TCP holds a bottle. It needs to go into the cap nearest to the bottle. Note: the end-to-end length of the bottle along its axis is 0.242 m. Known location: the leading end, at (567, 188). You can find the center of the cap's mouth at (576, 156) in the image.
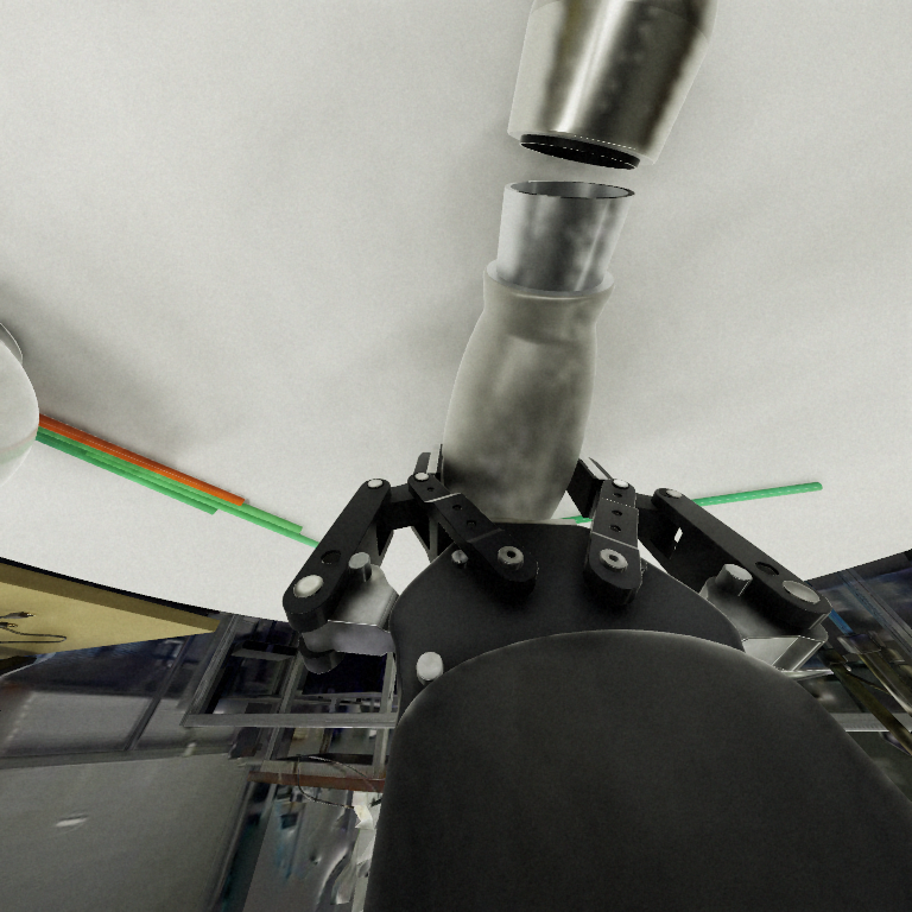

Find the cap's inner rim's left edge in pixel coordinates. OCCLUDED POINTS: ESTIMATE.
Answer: (520, 144)
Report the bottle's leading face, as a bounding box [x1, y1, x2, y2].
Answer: [504, 180, 634, 198]
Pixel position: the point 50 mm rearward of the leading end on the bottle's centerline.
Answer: (527, 364)
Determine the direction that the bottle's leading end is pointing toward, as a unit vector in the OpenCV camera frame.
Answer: [0.01, -0.65, -0.76]
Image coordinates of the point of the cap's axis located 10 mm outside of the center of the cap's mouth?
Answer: (562, 201)
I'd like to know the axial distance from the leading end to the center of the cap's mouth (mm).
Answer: 7 mm
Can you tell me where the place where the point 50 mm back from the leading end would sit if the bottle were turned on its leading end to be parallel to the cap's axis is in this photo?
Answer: (510, 367)
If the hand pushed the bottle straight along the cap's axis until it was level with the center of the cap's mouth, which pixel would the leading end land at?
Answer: (580, 148)
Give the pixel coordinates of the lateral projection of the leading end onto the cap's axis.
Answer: (566, 189)
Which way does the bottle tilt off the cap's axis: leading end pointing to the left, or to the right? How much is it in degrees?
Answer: left, 7°
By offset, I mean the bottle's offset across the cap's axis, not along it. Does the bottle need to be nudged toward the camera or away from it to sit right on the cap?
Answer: Away from it
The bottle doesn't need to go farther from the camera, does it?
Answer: Yes, it does.
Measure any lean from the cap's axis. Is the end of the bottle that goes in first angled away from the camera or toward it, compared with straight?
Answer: toward
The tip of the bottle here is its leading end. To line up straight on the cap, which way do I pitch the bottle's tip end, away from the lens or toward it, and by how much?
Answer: Away from the lens, 6°
